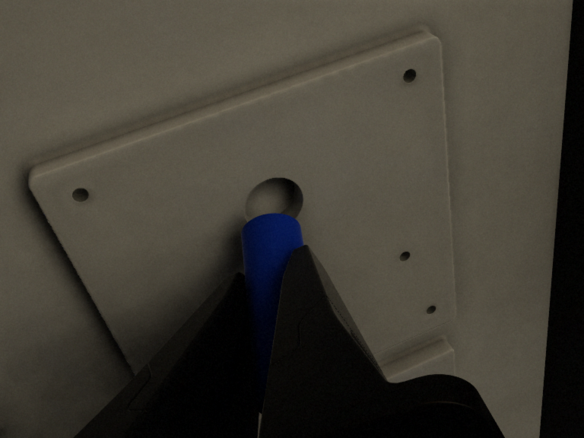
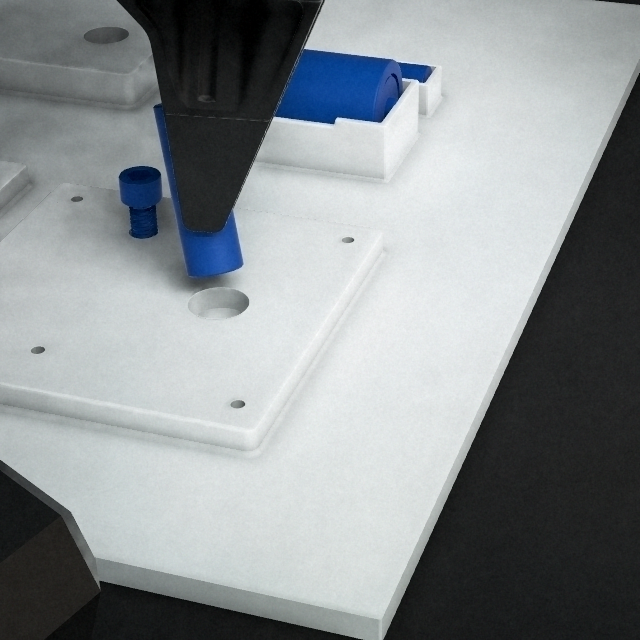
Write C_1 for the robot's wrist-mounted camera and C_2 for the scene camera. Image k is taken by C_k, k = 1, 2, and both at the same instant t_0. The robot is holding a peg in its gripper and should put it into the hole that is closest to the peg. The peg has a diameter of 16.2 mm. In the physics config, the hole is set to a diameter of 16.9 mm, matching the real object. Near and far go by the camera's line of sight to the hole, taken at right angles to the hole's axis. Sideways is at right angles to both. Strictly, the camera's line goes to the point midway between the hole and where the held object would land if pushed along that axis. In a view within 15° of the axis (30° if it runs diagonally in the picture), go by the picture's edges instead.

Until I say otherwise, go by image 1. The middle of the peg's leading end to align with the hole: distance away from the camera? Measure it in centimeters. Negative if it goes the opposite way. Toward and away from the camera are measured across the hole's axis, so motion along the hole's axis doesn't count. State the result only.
-0.10
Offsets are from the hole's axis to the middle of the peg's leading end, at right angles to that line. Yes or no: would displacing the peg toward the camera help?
Yes
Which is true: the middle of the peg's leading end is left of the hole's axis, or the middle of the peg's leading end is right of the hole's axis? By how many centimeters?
left, 0.43 cm
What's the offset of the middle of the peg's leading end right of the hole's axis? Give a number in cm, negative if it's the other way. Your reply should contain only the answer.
-0.43
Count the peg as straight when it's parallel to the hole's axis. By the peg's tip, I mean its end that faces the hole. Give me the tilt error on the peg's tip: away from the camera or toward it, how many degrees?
Toward the camera, 12°
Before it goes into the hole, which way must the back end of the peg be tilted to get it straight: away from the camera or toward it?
The back end must be tilted 12° toward the camera.
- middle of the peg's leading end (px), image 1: (271, 231)
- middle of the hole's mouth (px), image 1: (273, 205)
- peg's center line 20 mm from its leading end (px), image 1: (279, 294)
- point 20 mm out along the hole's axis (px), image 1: (298, 244)
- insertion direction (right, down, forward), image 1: [-0.34, -0.51, 0.79]
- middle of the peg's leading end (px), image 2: (215, 270)
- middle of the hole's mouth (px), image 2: (218, 302)
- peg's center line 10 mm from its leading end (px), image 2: (209, 236)
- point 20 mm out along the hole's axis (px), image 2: (214, 240)
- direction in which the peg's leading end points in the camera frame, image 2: [0.18, 0.96, 0.20]
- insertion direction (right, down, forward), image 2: [0.02, 0.85, 0.53]
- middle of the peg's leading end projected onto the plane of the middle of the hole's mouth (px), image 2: (217, 294)
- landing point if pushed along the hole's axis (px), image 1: (262, 216)
